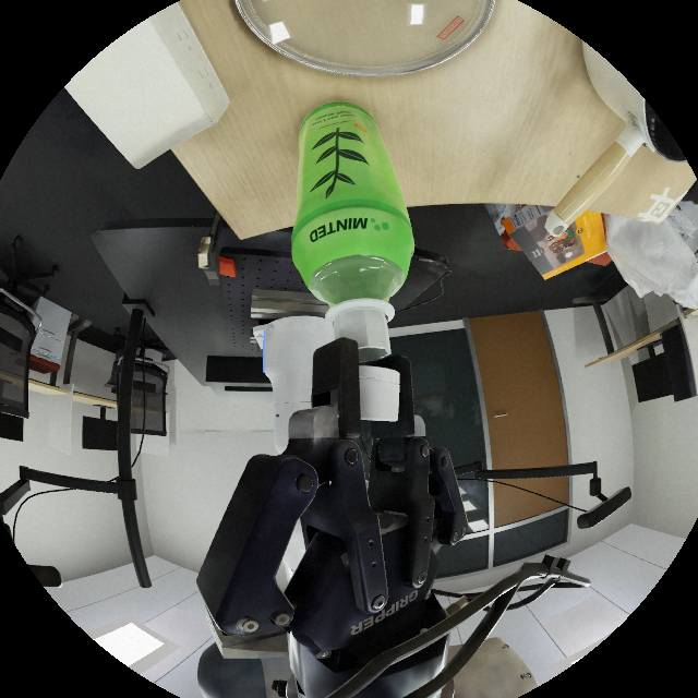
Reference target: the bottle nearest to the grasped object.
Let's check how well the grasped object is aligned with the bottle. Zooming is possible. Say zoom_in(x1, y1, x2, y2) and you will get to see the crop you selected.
zoom_in(300, 330, 410, 440)
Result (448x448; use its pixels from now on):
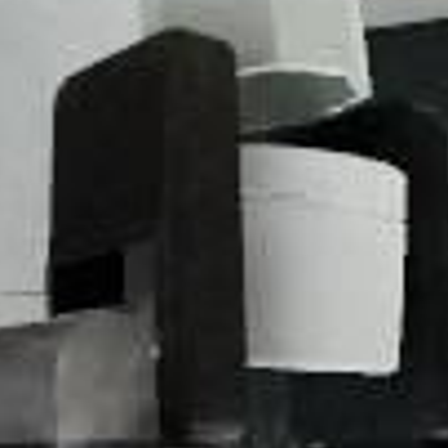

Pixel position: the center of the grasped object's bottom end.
[266, 170]

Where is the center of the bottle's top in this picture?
[260, 101]

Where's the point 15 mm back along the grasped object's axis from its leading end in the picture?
[258, 312]

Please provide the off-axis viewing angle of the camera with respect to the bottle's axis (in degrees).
74 degrees

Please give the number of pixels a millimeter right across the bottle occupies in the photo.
9.2

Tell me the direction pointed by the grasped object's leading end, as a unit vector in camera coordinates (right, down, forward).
[0.06, -0.97, 0.25]

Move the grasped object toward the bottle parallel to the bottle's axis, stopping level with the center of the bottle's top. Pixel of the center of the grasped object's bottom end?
[259, 102]

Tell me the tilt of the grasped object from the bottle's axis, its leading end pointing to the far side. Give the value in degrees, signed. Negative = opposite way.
-2

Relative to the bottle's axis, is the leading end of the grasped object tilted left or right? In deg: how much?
right, 8 degrees

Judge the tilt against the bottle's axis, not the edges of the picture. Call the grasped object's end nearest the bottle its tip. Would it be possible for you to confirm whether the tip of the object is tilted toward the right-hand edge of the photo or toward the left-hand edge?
It is tilted toward the right-hand edge.
